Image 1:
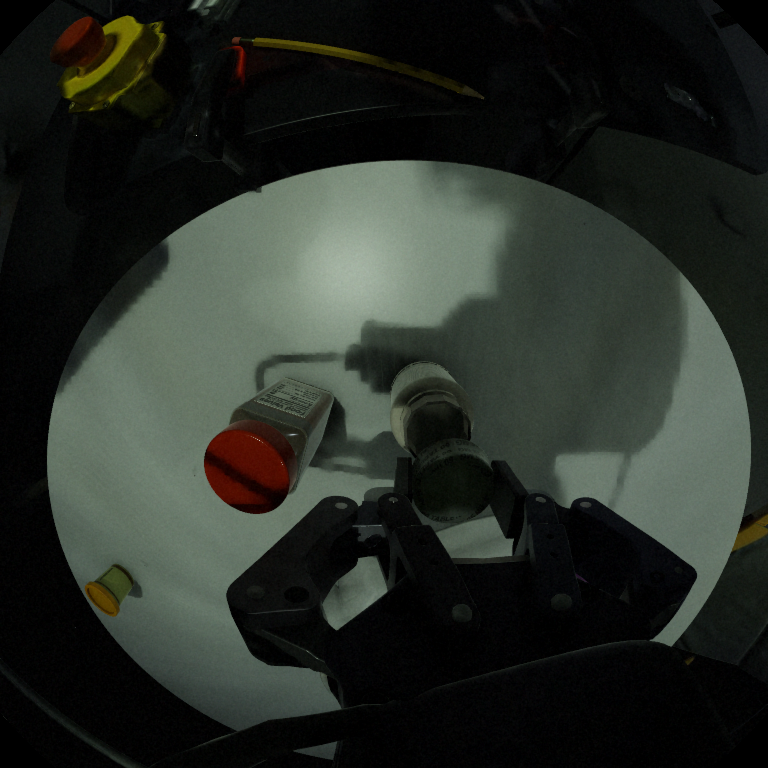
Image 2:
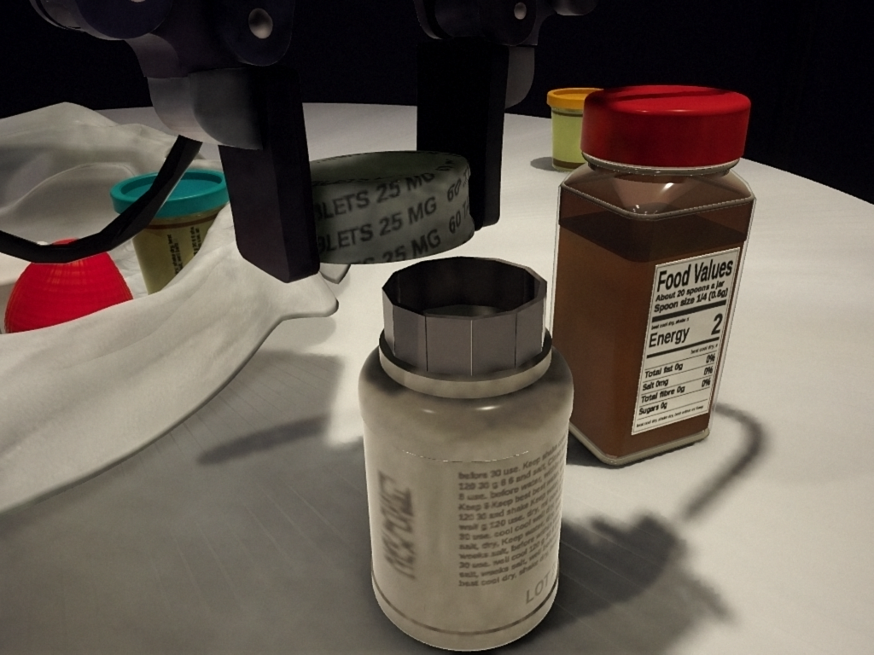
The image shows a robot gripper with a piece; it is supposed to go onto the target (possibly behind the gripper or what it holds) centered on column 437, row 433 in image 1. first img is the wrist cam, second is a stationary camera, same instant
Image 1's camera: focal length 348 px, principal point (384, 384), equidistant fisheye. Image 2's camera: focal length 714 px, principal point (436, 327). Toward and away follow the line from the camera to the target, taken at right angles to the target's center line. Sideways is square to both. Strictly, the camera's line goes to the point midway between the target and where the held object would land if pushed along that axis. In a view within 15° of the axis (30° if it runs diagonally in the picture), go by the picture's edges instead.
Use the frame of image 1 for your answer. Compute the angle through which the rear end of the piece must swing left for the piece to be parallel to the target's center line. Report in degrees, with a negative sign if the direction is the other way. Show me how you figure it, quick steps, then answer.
Leading end at (450, 474)
10 mm back along its center line: (453, 485)
If it were straight, that would be at (454, 484)
The difference has a component of 1.0 px left
At about 2.17 px/mm, that's 1.0 / 2.17 = 0.5 mm
Its rear end leans asin(0.5 / 10) = 3° that way, so its leading end points right
Answer: -3
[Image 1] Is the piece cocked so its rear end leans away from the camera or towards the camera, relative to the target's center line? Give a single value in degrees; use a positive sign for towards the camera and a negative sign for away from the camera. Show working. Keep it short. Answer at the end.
If it were straight, the piece would be seen about 29° from end-on
It's seen about 33° from end-on
Its rear end leans 33 - 29 = 4° away from the camera, so its leading end points towards the camera
Answer: -4
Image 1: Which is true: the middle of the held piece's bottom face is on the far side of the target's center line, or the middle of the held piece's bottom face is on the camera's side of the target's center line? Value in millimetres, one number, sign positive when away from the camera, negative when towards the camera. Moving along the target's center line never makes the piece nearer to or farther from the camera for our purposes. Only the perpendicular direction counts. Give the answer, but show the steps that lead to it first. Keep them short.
Image 1: leading end at (450, 474), target at (437, 433)
Image 2: leading end at (381, 236), target at (464, 283)
Let g be the gap along the axis, d the offset away from image 1's camera, and s the offset to the right in image 1
s ≈ -0.7 mm
In image 1 it looks 21.0 mm out along the axis: 0.37 g + 0.93 d = 21.0
In image 2 it looks 10.0 mm out along the axis: 0.92 g + 0.17 d - 0.36 s = 10.0
Solving: g = 6.9 mm, d = 19.8 mm
Answer: 19.8
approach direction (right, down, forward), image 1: [0.02, -0.21, 0.98]
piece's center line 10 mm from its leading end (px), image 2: (376, 189)
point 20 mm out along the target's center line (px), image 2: (465, 187)
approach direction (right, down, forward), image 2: [0.02, 0.89, 0.45]
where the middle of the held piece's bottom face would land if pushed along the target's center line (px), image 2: (383, 267)
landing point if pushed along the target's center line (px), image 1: (448, 468)
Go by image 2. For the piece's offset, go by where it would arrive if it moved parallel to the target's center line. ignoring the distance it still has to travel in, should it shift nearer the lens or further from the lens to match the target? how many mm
nearer the lens, 10.0 mm
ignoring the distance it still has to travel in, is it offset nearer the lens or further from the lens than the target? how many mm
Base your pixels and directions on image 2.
further from the lens, 10.0 mm
